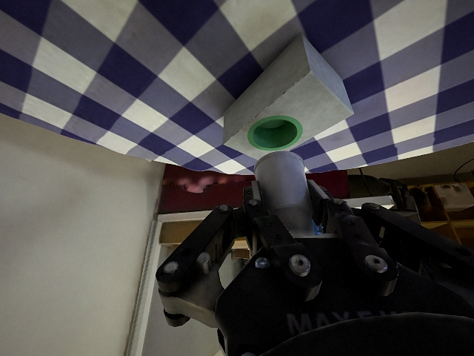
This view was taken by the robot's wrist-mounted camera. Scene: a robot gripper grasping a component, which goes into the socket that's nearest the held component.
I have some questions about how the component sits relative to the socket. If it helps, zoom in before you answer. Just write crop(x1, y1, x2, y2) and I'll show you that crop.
crop(170, 90, 370, 290)
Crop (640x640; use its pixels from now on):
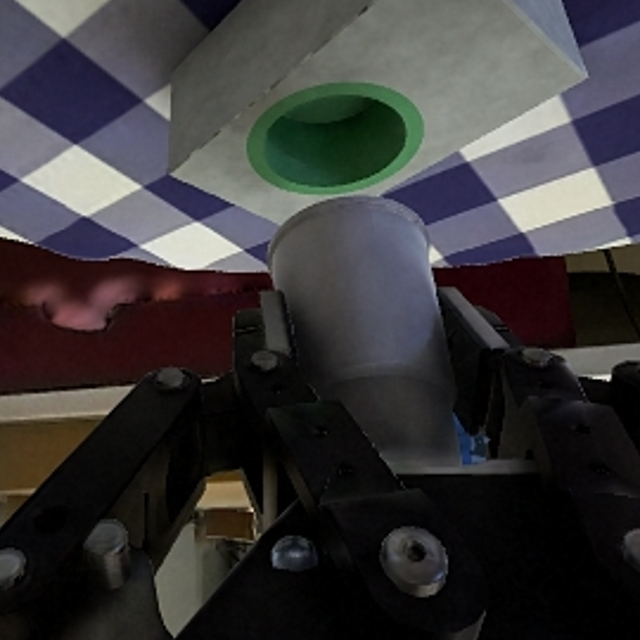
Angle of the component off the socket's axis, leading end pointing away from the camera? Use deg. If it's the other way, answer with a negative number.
+12
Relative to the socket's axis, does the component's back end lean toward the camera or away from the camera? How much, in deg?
Toward, 12°
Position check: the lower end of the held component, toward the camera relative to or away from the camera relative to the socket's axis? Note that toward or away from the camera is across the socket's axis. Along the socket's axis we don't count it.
Toward
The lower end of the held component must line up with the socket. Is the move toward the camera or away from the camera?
Away
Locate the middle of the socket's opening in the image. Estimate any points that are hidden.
[333, 145]
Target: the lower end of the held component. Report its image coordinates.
[346, 252]
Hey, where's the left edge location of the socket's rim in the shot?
[263, 155]
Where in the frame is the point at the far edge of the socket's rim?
[337, 186]
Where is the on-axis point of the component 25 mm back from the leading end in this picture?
[358, 325]
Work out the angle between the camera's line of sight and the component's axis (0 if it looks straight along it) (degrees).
49°
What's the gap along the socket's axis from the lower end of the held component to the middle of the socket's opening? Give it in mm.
42.8 mm
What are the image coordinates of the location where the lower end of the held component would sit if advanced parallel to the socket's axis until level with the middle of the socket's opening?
[334, 134]
